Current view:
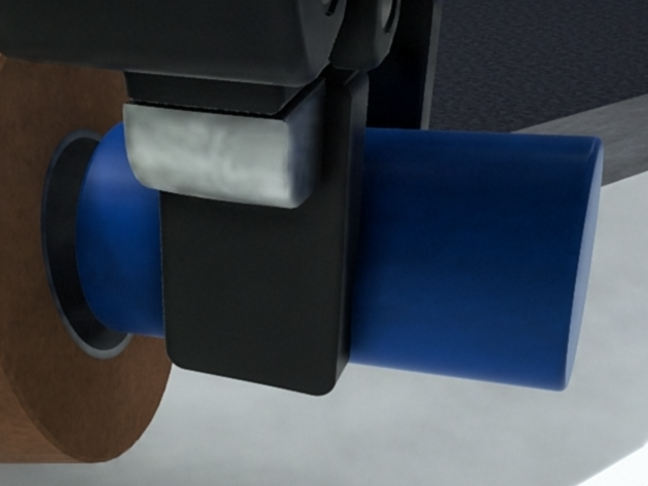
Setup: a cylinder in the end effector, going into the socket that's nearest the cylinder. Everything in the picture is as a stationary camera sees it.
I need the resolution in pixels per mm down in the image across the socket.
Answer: 7.0

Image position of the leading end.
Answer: (127, 227)

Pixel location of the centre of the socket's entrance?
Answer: (99, 244)

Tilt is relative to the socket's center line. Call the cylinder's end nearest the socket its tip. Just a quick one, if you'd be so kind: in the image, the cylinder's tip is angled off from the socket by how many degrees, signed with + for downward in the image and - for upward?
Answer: -10°

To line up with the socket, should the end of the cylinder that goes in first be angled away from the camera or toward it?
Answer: toward

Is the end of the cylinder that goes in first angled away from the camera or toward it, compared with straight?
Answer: away

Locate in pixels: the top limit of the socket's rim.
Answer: (86, 137)

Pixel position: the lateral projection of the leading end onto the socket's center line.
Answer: (133, 241)

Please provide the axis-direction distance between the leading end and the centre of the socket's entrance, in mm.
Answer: 5.4 mm

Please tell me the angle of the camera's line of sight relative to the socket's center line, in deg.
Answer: 63 degrees

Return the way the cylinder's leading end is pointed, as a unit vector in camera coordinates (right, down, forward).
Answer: [-0.90, -0.14, 0.41]

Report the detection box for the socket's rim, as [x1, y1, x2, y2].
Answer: [45, 137, 143, 350]

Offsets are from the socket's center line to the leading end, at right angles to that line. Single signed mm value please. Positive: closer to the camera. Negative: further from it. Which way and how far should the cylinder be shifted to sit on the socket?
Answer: -1.5

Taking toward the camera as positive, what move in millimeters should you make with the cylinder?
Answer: -1.5 mm

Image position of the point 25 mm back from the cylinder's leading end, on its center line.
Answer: (295, 241)

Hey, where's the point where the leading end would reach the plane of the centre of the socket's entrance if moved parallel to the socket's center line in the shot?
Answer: (92, 230)

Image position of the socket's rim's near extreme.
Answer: (47, 251)
